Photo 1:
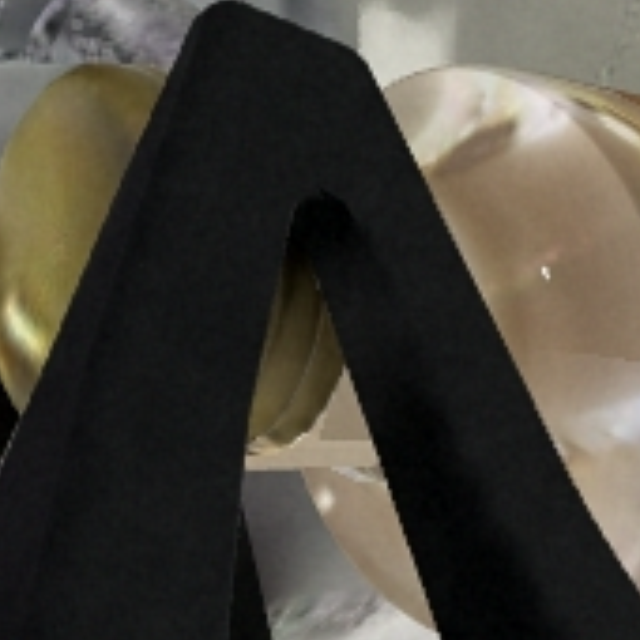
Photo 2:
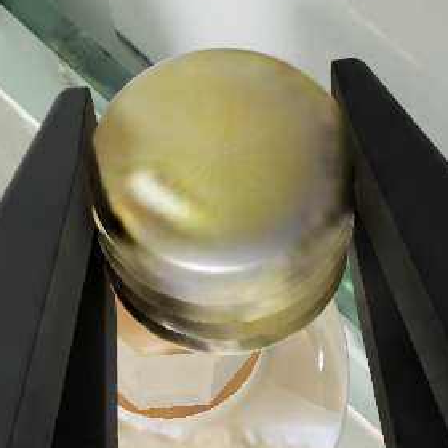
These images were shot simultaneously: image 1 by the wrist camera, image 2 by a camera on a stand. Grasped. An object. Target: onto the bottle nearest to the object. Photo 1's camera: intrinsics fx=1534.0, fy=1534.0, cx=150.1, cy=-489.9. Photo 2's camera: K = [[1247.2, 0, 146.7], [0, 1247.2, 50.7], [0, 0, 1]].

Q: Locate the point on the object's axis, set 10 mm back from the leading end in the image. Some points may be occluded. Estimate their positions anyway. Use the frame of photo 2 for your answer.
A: [220, 192]
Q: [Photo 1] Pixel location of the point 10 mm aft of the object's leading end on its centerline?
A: [147, 252]
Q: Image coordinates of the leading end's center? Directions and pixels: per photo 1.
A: [250, 261]
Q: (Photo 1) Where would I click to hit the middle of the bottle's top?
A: [255, 319]
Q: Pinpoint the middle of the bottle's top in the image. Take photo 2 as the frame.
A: [167, 278]
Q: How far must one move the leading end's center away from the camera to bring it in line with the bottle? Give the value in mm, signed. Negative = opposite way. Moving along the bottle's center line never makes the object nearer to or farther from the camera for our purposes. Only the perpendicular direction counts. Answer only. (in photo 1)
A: 5.0
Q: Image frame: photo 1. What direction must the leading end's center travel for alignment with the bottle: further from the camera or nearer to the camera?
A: Further
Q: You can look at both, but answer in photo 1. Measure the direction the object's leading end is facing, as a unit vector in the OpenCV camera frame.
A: [0.81, 0.31, 0.50]
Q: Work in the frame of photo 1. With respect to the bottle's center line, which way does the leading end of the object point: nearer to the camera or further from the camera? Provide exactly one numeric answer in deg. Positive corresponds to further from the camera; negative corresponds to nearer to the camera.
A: -5
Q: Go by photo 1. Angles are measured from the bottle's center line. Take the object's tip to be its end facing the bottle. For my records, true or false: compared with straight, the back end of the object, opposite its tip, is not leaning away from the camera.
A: False
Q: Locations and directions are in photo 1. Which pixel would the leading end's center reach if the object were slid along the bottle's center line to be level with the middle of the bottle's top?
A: [299, 265]
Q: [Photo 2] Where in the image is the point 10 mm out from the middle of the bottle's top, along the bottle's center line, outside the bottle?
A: [168, 241]
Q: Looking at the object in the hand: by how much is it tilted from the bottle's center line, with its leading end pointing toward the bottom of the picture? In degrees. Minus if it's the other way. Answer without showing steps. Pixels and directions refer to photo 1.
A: 0
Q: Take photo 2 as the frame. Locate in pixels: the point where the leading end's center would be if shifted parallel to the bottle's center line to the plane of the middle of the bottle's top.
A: [221, 256]
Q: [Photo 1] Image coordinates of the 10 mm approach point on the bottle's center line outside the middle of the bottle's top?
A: [163, 314]
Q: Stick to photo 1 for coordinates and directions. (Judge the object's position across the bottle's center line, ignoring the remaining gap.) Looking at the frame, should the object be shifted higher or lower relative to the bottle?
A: Lower
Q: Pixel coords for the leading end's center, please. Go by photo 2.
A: [223, 235]
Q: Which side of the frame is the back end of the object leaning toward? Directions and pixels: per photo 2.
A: Left
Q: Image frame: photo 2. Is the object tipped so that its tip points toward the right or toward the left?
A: Its tip points toward the right.
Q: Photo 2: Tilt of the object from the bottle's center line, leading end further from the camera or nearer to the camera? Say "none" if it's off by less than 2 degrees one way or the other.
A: none
